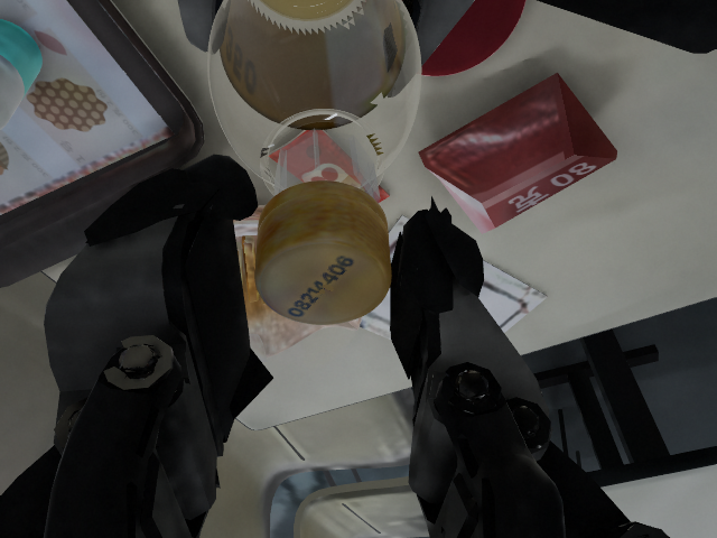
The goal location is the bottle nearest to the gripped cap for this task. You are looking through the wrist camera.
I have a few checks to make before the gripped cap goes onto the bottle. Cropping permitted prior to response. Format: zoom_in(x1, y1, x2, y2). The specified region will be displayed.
zoom_in(230, 80, 420, 270)
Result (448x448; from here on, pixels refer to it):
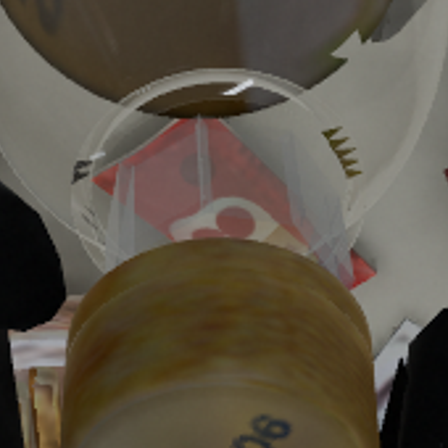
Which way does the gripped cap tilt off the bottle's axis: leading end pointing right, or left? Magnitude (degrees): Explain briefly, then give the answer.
Leading end at [220, 352]
10 mm back along its center line: [220, 428]
If it were straight, that would be at [224, 425]
The difference has a component of 4.1 px left
At about 10.98 px/mm, that's 4.1 / 10.98 = 0.4 mm
Its back end leans asin(0.4 / 10) = 2° that way, so its leading end points right
Answer: right, 2°
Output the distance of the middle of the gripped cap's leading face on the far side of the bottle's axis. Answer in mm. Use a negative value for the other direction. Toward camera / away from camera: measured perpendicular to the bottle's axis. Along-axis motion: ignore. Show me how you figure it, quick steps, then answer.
Leading end at [220, 352], bottle at [229, 301]
Gap along the axis ≈ 1.5 mm
Pushed straight on, it lands at [219, 342]
Its miss has a component of 40.1 px away from the camera
Scale that way ≈ 7.94 px/mm
Offset = 40.1 / 7.94 = 5.1 mm
Answer: 5.1
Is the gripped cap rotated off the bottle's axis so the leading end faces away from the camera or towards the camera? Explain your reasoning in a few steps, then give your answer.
Leading end at [220, 352]
10 mm back along its center line: [220, 428]
If it were straight, that would be at [224, 425]
The difference has a component of 2.7 px away from the camera
At about 7.71 px/mm, that's 2.7 / 7.71 = 0.4 mm
Its back end leans asin(0.4 / 10) = 2° that way, so its leading end points towards the camera
Answer: towards
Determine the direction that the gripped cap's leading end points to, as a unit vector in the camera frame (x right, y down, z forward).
[-0.04, -0.74, 0.67]
